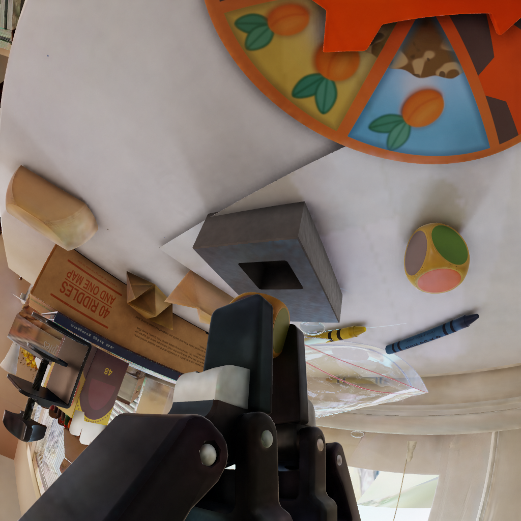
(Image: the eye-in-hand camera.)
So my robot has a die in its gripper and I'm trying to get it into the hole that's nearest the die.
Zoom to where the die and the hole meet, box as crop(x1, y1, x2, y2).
crop(220, 230, 350, 360)
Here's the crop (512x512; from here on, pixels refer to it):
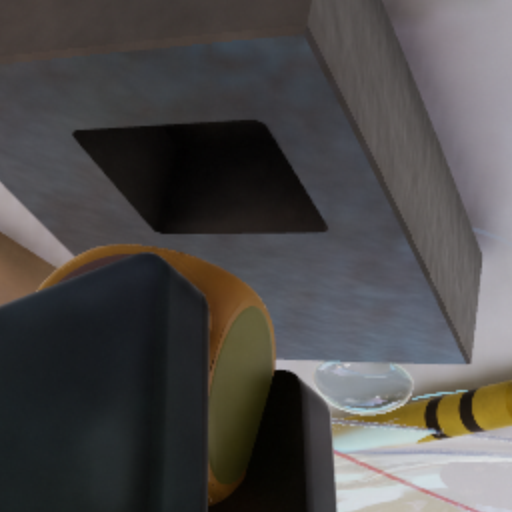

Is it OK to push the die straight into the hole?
Not yet. Tilt the die's rear end 3.5 deg right, pivoting on its leading end. Roll it 6.2 deg counterclockwise, as seen from its rear end. Then push it straight in.

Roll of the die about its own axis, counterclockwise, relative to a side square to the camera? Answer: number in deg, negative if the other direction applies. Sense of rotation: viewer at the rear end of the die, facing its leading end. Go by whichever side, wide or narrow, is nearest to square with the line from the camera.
25.6

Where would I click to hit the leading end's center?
[175, 290]

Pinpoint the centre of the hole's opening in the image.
[203, 183]

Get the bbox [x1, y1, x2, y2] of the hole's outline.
[67, 118, 331, 234]

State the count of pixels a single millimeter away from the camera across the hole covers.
4.7

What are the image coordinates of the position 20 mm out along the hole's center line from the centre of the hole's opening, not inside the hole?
[157, 363]

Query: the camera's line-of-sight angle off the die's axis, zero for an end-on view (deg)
67.4 deg

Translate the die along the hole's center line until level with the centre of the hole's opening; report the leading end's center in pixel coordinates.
[202, 183]
